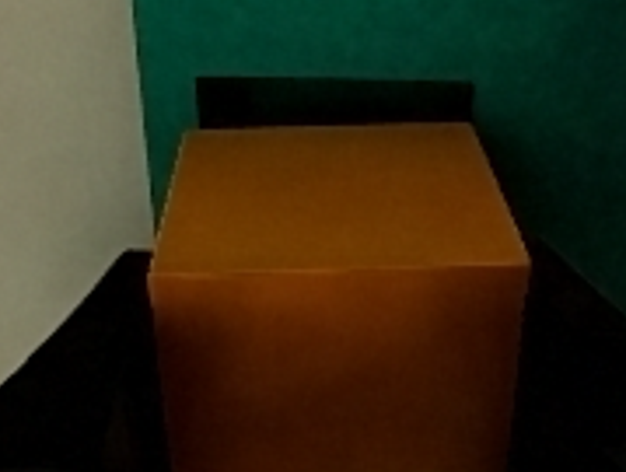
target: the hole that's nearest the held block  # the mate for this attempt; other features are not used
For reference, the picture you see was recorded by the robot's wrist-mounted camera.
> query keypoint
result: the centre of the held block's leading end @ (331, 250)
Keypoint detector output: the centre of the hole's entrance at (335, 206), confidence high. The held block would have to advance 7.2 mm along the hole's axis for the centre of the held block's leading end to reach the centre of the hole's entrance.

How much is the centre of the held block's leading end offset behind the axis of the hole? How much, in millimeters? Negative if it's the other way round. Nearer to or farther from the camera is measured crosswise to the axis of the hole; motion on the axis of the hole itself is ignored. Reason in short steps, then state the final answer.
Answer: Leading end at (331, 250), hole at (335, 206)
Gap along the axis ≈ 7.2 mm
Pushed straight in, it lands at (337, 228)
Its miss has a component of 20.7 px away from the viewer
Scale that way ≈ 5.82 px/mm
Offset = 20.7 / 5.82 = 3.6 mm
So: +3.6
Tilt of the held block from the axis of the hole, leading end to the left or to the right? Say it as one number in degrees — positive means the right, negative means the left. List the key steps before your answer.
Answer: Leading end at (331, 250)
30 mm back along its center line: (338, 371)
If it were straight, that would be at (297, 367)
The difference has a component of 40.3 px to the right
At about 8.3 px/mm, that's 40.3 / 8.3 = 4.9 mm
Its rear end leans asin(4.9 / 30) = 9° that way, so its leading end points to the left
So: -9
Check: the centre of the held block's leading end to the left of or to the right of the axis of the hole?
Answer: right
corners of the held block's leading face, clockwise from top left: (183, 128), (473, 120), (459, 356), (205, 363)
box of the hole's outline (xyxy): [194, 75, 475, 326]
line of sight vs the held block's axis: 29°
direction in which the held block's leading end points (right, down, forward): [0.01, -0.45, 0.90]
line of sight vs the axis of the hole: 27°
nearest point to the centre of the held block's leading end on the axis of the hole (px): (329, 227)
